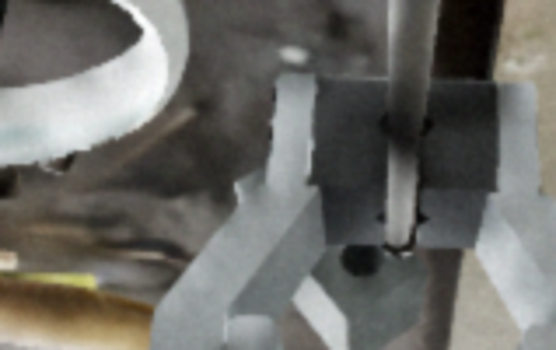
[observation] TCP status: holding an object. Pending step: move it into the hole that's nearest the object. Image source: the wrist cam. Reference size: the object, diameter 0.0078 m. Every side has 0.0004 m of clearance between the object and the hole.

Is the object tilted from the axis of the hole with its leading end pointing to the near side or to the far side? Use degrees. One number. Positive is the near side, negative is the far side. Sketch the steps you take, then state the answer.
Leading end at (397, 239)
50 mm back along its center line: (401, 174)
If it were straight, that would be at (405, 87)
The difference has a component of 78.9 px to the near side
At about 5.21 px/mm, that's 78.9 / 5.21 = 15.1 mm
Its tail end leans asin(15.1 / 50) = 18° that way, so its leading end points to the far side
=> -18
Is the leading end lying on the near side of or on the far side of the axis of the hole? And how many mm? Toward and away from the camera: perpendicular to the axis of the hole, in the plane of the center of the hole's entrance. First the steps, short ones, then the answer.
Leading end at (397, 239), hole at (362, 258)
Gap along the axis ≈ 2.1 mm
Pushed straight in, it lands at (396, 244)
Its miss has a component of 14.6 px to the far side
Scale that way ≈ 4.33 px/mm
Offset = 14.6 / 4.33 = 3.4 mm
=> 3.4 mm to the far side
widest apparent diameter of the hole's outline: 44 px
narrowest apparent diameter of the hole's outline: 38 px
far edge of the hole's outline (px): (362, 238)
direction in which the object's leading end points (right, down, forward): [-0.07, 0.21, 0.98]
